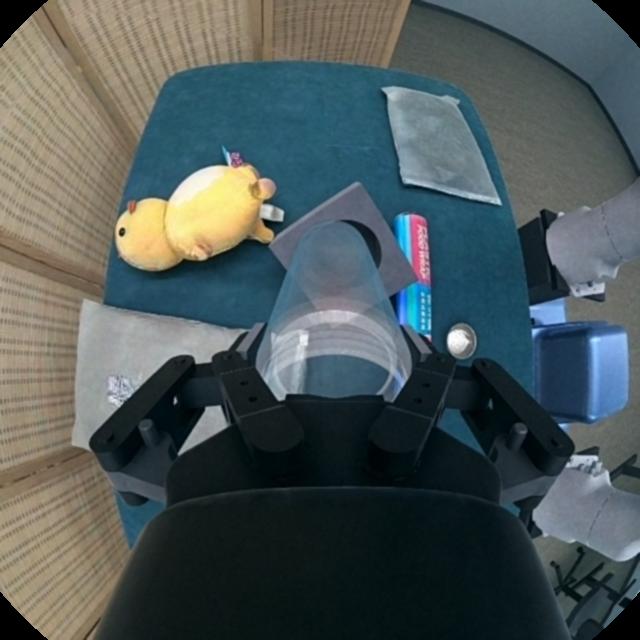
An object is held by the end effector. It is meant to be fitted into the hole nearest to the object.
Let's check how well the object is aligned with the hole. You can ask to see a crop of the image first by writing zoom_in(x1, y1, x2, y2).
zoom_in(180, 150, 480, 450)
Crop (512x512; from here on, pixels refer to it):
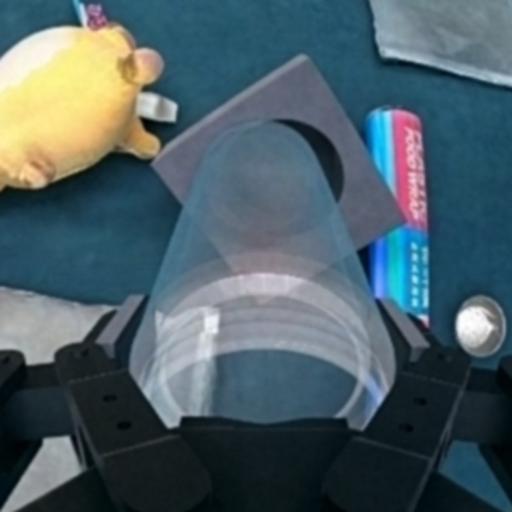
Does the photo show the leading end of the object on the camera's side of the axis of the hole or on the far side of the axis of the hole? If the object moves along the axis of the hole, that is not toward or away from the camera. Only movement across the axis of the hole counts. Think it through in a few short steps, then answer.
Leading end at (259, 177), hole at (282, 180)
Gap along the axis ≈ 3.7 mm
Pushed straight in, it lands at (259, 175)
Its miss has a component of 6.2 px towards the camera
Scale that way ≈ 1.69 px/mm
Offset = 6.2 / 1.69 = 3.7 mm
Answer: Camera's side
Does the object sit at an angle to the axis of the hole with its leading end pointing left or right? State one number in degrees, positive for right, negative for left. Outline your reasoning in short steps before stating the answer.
Leading end at (259, 177)
50 mm back along its center line: (260, 209)
If it were straight, that would be at (258, 207)
The difference has a component of 1.1 px right
At about 2.17 px/mm, that's 1.1 / 2.17 = 0.5 mm
Its rear end leans asin(0.5 / 50) = 1° that way, so its leading end points left
Answer: -1
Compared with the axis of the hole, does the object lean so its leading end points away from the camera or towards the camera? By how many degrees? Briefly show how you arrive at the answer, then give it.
Leading end at (259, 177)
50 mm back along its center line: (260, 209)
If it were straight, that would be at (258, 207)
The difference has a component of 1.7 px away from the camera
At about 2.03 px/mm, that's 1.7 / 2.03 = 0.8 mm
Its rear end leans asin(0.8 / 50) = 1° that way, so its leading end points towards the camera
Answer: Towards, 1 degree
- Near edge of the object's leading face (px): (255, 118)
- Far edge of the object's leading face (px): (263, 231)
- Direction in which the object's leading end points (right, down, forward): [0.03, -0.51, 0.86]
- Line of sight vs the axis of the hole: 17 degrees
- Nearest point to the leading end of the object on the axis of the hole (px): (282, 182)
